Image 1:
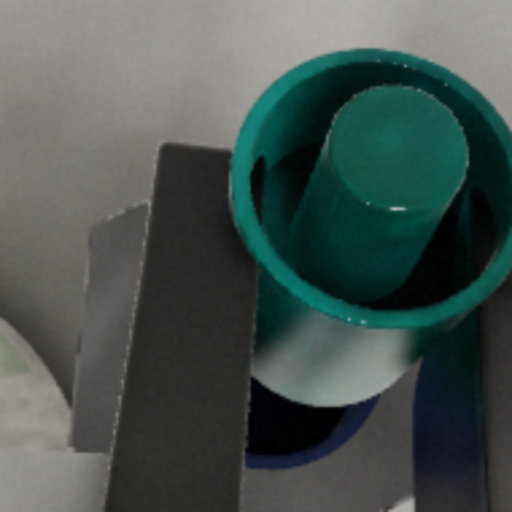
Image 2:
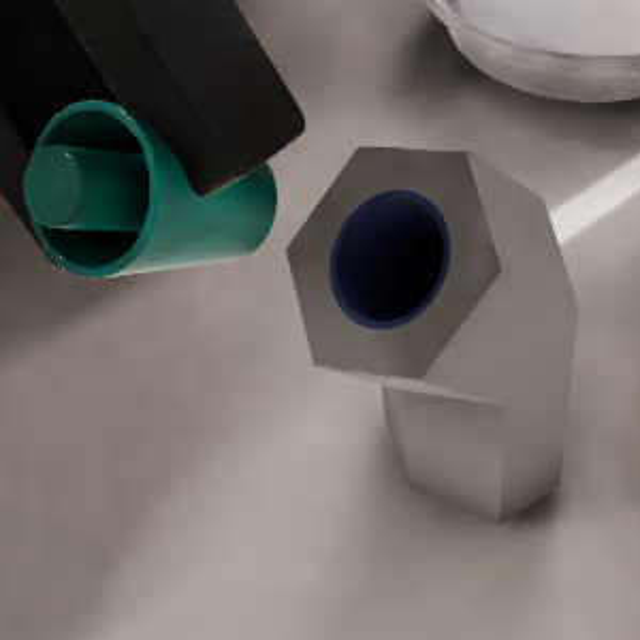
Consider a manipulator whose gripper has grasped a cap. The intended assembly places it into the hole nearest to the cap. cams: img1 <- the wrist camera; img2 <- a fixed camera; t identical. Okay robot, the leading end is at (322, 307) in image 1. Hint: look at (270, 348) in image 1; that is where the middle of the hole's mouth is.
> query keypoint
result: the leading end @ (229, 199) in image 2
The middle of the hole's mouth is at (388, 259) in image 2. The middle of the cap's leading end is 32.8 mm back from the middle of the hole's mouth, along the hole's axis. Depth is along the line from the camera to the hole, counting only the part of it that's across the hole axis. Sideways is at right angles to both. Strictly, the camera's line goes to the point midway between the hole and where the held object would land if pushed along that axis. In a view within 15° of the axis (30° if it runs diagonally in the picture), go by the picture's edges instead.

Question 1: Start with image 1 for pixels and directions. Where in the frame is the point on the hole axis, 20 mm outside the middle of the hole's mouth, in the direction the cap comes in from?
(285, 322)
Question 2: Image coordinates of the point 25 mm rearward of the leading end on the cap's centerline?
(390, 166)
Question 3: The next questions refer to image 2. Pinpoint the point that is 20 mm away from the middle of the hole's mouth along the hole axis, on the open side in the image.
(305, 222)
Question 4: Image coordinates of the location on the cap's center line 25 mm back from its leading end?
(73, 187)
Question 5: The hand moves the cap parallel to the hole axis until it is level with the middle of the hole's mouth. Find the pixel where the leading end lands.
(377, 262)
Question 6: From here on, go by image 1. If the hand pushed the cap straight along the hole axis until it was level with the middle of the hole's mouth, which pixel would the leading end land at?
(291, 353)
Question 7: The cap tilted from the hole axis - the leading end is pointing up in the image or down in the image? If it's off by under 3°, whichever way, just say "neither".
down
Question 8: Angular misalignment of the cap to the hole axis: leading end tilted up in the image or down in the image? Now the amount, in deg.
down, 12.7°
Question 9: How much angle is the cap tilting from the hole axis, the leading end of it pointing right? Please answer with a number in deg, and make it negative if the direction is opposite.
-5.0
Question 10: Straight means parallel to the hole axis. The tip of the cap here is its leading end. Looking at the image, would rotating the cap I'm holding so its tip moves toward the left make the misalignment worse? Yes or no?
Yes
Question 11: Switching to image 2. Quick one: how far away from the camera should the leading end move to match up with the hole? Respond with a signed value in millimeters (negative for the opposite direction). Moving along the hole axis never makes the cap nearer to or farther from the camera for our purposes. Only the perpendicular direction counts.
-1.6
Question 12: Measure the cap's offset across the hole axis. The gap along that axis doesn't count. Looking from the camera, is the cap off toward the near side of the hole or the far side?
Far side
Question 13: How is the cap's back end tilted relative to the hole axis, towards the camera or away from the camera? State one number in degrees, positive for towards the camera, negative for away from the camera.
6.3
